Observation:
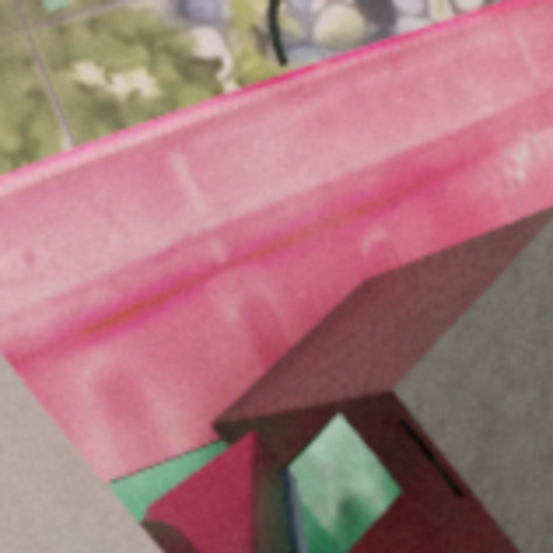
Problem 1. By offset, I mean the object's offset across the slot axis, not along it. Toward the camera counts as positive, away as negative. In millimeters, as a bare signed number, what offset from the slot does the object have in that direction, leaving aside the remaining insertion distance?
2.5
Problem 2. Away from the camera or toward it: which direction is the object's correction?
Away from the camera.
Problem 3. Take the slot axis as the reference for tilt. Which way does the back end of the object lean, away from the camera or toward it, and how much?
Toward the camera, 4.0 degrees.
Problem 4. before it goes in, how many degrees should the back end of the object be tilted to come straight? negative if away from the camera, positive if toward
-4.0°
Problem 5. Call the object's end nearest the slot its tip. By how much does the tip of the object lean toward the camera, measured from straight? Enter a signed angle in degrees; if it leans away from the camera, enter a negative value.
-4.0°
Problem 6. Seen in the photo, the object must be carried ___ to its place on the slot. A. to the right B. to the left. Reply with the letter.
A
